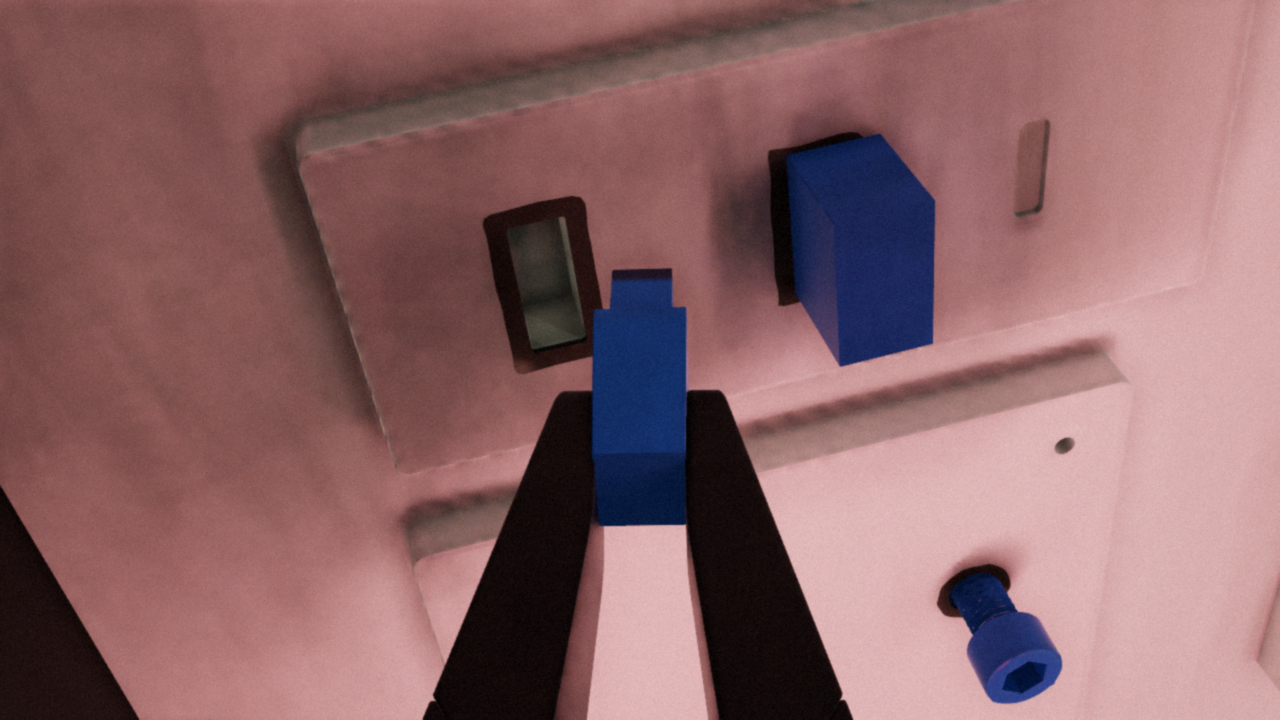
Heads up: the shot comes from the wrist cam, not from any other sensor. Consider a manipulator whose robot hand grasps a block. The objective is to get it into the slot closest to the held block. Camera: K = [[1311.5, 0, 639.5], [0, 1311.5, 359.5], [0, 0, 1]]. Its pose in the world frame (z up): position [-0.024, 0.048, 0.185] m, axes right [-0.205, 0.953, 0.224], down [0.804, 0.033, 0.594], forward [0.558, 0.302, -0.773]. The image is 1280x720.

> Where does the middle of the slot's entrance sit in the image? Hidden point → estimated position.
[548, 287]
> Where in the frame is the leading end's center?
[645, 336]
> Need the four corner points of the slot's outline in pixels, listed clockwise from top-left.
[504, 228], [566, 215], [588, 341], [532, 354]
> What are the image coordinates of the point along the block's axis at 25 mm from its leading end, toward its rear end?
[641, 484]
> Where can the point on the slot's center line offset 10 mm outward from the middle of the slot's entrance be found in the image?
[562, 333]
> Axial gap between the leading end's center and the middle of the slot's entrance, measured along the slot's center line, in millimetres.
16.6 mm
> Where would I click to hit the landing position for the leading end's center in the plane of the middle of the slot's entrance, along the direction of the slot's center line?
[615, 259]
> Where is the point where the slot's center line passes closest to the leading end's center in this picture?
[573, 367]
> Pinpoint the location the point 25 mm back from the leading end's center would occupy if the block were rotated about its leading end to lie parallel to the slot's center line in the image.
[703, 481]
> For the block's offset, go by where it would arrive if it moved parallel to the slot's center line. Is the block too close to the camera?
Yes.
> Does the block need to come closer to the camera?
No.
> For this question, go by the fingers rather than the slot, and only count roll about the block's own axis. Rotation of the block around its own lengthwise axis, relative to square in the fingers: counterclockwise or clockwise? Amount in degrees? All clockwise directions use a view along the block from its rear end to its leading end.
Counterclockwise, 1 deg
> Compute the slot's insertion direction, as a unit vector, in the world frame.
[0.00, 0.00, -1.00]
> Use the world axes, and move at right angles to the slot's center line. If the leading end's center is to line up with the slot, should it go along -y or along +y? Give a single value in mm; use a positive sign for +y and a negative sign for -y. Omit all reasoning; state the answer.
-7.8
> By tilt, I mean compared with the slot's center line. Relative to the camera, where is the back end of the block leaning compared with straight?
Toward the camera
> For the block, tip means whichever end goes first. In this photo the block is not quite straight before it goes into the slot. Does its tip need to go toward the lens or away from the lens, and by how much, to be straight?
Toward the lens, 4°
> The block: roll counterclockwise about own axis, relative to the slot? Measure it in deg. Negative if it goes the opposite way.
-4
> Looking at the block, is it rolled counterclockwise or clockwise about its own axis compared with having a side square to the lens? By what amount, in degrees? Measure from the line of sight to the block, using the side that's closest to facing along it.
Counterclockwise, 4 deg
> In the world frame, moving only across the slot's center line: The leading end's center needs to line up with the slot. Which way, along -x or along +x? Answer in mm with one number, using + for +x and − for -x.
4.7
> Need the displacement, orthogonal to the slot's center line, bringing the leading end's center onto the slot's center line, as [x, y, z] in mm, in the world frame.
[4.7, -7.8, 0.0]
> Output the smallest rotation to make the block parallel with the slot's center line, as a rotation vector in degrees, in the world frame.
[-14, -2, 0]
